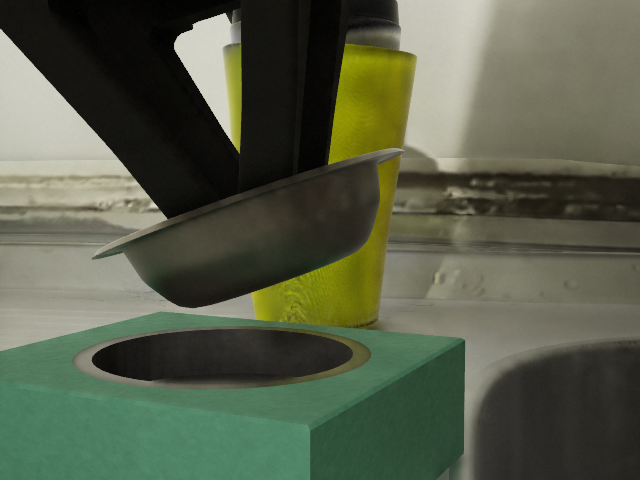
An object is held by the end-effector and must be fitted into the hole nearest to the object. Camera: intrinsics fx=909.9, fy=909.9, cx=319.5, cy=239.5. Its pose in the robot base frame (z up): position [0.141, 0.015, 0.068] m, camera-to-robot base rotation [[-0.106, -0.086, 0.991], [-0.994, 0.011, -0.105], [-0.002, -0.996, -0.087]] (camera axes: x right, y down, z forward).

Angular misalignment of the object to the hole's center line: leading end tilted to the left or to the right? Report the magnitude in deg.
Right, 19 degrees
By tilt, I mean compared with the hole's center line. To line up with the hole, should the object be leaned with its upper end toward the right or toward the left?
Its upper end should be leaned toward the right.
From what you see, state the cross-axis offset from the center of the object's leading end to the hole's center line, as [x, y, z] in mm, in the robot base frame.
[-0.7, 11.2, 0.0]
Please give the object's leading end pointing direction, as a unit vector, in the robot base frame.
[-0.10, -0.32, -0.94]
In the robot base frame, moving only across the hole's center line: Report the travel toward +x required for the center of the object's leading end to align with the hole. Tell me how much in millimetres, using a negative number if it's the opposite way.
-0.7
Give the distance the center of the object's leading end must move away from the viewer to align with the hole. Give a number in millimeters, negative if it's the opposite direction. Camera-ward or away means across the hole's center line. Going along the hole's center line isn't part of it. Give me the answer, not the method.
-1.0
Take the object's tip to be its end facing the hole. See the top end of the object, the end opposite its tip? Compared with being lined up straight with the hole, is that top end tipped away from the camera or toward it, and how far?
Away from the camera, 6 degrees.
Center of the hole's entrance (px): (224, 352)
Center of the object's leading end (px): (276, 280)
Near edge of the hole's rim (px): (220, 384)
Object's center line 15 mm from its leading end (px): (253, 213)
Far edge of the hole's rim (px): (227, 329)
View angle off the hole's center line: 78 degrees
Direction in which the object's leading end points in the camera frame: [0.33, 0.94, 0.02]
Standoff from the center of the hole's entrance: 15.2 mm
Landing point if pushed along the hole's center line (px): (277, 350)
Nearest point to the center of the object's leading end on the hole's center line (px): (223, 281)
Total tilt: 19 degrees
